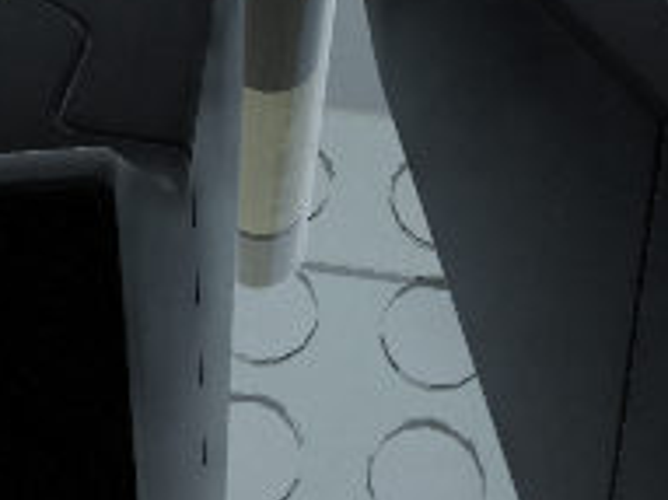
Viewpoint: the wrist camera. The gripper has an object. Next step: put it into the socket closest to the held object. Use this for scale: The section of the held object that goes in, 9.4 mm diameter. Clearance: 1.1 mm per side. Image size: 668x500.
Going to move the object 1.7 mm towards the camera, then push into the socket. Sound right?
Yes. It's already straight, so go ahead.
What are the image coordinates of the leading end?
(258, 249)
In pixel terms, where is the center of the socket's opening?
(263, 306)
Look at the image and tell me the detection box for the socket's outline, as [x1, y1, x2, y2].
[210, 255, 316, 359]
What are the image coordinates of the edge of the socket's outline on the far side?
(264, 254)
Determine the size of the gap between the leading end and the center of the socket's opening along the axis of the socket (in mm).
11.2 mm
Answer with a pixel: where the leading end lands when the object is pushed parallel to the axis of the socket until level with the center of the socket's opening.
(257, 291)
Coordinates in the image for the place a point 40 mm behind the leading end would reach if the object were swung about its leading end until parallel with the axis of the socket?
(264, 56)
